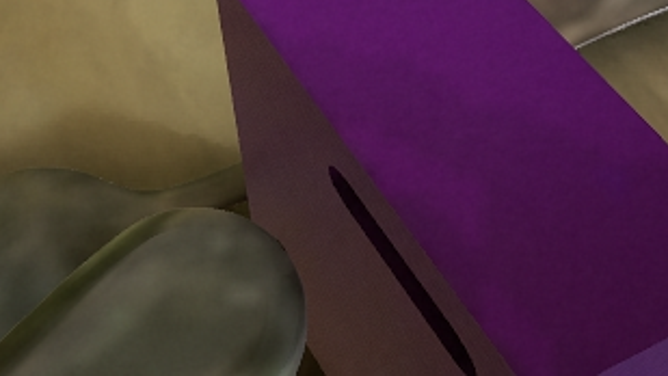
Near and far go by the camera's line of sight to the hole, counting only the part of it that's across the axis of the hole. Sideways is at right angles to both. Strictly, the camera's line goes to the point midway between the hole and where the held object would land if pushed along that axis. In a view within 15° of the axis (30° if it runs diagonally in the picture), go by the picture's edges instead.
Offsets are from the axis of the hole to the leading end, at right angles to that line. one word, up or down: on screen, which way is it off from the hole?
up
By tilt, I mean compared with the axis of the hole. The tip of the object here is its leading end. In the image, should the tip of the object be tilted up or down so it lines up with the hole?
down
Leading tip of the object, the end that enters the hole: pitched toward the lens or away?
Toward the lens
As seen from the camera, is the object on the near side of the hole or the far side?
far
